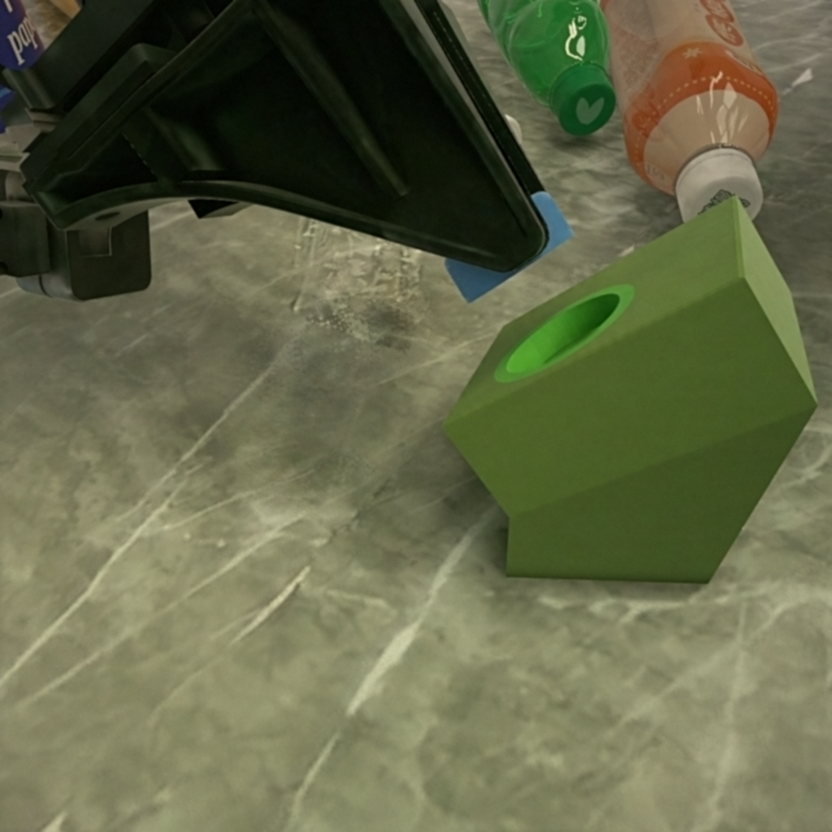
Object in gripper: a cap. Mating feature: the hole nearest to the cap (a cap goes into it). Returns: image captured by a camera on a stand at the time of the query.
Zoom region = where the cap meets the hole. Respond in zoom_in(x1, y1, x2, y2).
zoom_in(400, 130, 680, 410)
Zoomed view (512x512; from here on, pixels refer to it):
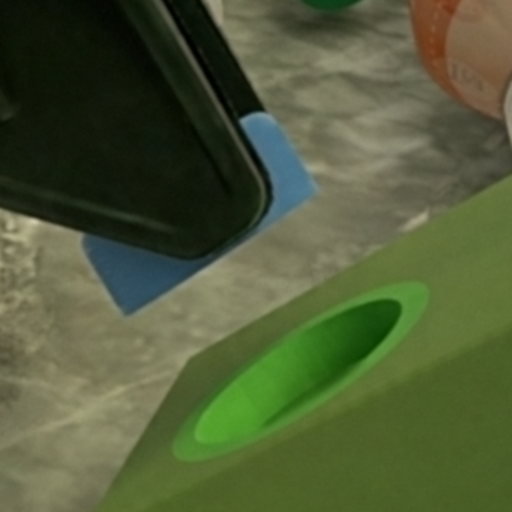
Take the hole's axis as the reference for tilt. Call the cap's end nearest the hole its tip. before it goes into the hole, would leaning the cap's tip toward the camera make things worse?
yes
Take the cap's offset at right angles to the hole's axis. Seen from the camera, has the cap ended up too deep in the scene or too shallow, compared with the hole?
Too deep
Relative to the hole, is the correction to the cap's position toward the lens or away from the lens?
Toward the lens
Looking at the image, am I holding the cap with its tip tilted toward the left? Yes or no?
Yes
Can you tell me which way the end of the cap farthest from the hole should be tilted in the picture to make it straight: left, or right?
Left
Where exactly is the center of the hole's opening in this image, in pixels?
(294, 370)
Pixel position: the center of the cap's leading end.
(219, 255)
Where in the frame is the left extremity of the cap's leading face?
(124, 317)
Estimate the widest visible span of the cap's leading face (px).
232 px
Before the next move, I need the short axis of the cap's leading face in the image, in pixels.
6 px
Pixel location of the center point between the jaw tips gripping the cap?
(193, 251)
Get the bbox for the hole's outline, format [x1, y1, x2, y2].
[195, 299, 401, 443]
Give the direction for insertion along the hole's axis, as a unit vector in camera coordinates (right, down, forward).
[0.59, 0.77, 0.24]
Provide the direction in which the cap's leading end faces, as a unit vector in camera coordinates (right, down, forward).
[0.55, 0.83, 0.12]
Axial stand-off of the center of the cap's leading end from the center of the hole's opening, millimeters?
18.7 mm
